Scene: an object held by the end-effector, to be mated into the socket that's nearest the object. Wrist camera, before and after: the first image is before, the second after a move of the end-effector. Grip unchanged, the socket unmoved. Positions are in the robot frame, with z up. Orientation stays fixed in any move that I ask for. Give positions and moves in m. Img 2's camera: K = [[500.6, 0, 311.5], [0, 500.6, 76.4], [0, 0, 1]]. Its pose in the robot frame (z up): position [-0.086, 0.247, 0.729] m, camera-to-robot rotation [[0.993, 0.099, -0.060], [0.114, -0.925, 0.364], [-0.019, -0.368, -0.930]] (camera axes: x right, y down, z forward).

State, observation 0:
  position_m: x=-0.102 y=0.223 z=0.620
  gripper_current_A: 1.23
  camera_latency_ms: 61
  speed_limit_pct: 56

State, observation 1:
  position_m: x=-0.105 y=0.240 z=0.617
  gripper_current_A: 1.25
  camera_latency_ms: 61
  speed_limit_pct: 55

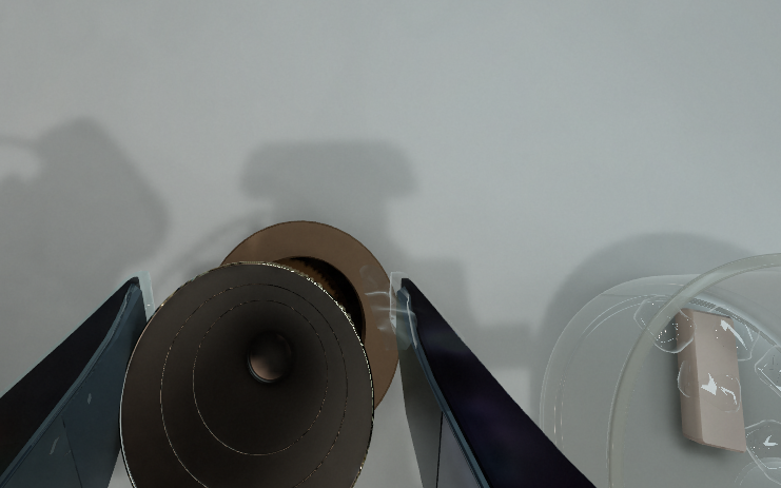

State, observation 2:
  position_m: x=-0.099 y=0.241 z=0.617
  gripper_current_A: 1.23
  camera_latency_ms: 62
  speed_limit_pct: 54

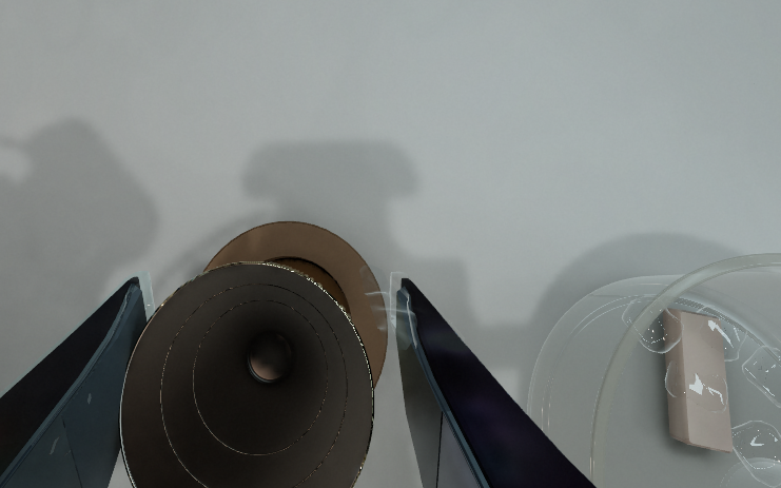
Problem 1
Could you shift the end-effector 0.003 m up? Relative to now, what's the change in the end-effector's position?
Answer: x=0.000 y=0.000 z=0.003
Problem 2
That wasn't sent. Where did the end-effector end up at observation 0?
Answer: x=-0.102 y=0.223 z=0.620
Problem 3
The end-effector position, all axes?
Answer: x=-0.099 y=0.241 z=0.617
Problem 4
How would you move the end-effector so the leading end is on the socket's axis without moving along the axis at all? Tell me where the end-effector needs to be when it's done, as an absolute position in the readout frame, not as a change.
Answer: x=-0.099 y=0.242 z=0.617
